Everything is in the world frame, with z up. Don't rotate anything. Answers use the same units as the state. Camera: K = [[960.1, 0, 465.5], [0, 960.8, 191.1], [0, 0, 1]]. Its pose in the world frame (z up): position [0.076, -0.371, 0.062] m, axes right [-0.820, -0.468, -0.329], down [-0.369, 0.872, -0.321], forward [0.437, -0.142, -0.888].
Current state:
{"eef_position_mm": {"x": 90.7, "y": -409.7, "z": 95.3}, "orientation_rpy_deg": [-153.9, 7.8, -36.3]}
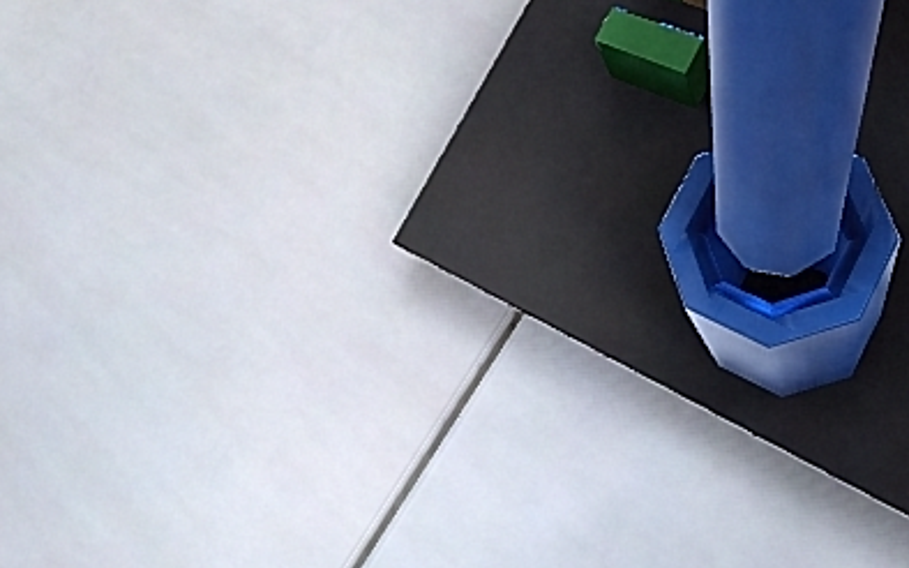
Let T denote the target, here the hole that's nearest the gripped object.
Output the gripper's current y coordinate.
-409.7 mm
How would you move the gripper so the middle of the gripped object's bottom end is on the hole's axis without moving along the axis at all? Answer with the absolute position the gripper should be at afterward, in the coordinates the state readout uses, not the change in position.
{"x": 91.2, "y": -410.2, "z": 95.3}
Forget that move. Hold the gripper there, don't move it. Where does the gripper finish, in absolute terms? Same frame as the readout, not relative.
{"x": 90.7, "y": -409.7, "z": 95.3}
